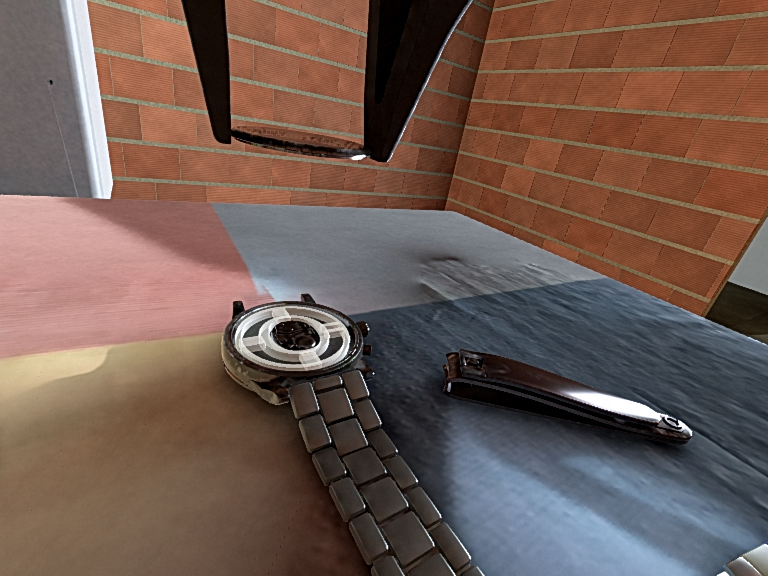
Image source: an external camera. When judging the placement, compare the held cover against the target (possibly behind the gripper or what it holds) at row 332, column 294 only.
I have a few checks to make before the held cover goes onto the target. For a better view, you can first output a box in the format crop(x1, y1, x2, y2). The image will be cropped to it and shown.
crop(100, 0, 520, 420)
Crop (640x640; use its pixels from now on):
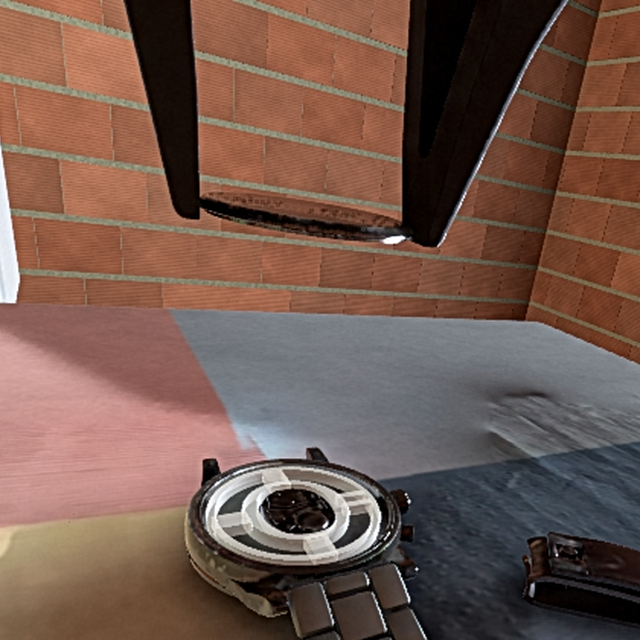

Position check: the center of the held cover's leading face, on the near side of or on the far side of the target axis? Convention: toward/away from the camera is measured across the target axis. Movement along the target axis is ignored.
Far side

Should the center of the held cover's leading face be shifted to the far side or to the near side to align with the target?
Near side

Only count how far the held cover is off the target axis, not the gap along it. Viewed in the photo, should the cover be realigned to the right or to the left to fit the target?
Right

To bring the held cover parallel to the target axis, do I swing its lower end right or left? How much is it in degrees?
Left, 1°

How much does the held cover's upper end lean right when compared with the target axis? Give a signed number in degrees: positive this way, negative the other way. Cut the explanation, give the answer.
-1
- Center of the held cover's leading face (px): x=309, y=222
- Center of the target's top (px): x=296, y=506
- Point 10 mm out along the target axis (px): x=300, y=465
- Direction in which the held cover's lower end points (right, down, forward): [-0.16, 0.89, 0.43]
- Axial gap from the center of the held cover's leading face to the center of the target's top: 56.0 mm
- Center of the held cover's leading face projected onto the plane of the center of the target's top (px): x=291, y=481
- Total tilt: 1°
